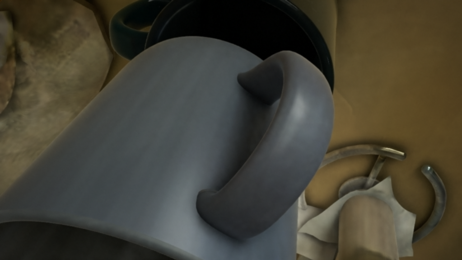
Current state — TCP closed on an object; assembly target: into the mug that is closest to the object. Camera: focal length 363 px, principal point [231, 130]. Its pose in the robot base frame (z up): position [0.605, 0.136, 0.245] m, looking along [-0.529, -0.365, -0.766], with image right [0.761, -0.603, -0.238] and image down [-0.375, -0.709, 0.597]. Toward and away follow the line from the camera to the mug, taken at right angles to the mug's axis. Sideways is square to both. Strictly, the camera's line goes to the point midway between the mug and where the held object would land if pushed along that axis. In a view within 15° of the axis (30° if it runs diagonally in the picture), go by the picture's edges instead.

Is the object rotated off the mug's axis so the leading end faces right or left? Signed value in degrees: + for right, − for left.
-3
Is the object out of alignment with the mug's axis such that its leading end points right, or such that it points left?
Left
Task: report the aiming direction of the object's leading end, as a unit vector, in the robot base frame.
[0.05, 0.08, -1.00]
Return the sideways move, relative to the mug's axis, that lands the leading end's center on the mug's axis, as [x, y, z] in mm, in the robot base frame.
[1.0, -3.8, 0.0]
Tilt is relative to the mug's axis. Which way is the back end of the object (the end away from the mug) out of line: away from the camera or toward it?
Away from the camera
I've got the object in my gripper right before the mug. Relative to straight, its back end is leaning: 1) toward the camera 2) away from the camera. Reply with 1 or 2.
2
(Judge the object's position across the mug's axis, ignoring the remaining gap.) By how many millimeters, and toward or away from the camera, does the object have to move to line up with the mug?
1.0 mm away from the camera.
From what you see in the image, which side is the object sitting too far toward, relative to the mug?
The left
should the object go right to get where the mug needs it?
yes
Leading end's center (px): [209, 115]
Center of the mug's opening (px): [233, 84]
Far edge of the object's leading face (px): [186, 164]
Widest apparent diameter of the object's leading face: 179 px
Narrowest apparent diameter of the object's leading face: 130 px
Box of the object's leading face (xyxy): [126, 34, 299, 173]
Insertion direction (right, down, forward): [0.24, -0.60, 0.77]
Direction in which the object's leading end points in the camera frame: [0.23, -0.67, 0.71]
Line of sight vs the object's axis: 44°
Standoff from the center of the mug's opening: 31.4 mm
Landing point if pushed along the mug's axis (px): [227, 79]
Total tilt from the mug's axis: 5°
